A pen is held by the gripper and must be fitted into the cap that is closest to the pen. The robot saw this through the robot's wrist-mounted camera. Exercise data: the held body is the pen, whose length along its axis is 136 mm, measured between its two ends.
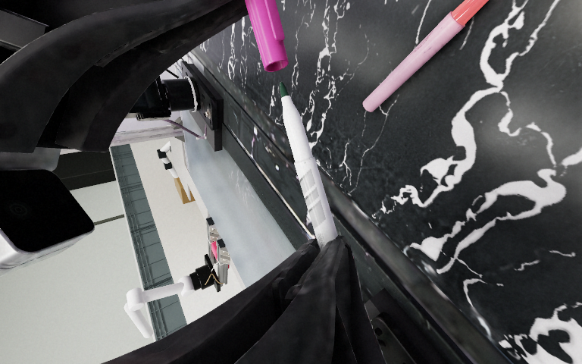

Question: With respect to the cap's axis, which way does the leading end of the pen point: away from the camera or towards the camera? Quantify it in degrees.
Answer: Towards, 1 degree
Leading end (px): (281, 81)
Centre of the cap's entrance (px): (276, 66)

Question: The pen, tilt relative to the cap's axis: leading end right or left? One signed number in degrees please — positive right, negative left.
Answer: -1

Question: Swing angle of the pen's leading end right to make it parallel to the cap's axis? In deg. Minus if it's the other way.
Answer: 1
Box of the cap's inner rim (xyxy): [266, 60, 286, 71]
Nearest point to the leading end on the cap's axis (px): (280, 79)
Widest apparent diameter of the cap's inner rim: 22 px
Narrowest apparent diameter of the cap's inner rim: 8 px
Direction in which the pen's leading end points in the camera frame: [-0.29, -0.95, -0.10]
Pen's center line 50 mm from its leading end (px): (312, 188)
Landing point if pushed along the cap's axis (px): (277, 69)

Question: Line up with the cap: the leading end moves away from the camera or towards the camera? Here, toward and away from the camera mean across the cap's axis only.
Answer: Towards
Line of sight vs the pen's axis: 74 degrees
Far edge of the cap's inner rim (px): (277, 70)
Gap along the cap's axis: 5.7 mm
